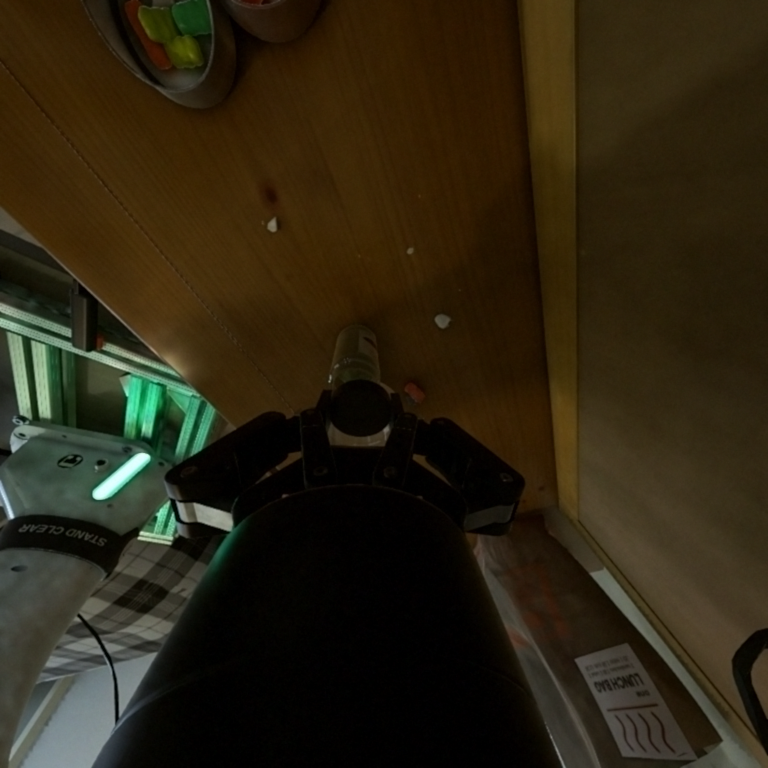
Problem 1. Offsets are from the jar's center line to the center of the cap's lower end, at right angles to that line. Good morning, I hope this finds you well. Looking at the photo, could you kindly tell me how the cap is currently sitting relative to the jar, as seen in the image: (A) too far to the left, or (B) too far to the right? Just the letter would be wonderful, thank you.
B
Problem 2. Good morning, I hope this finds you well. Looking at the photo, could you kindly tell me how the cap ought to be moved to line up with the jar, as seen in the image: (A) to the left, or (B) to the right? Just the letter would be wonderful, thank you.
A
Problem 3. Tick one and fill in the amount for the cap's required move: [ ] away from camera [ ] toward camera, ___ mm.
Toward camera, 2 mm
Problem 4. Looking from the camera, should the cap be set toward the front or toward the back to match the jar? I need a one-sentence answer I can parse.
It should be set toward the front.
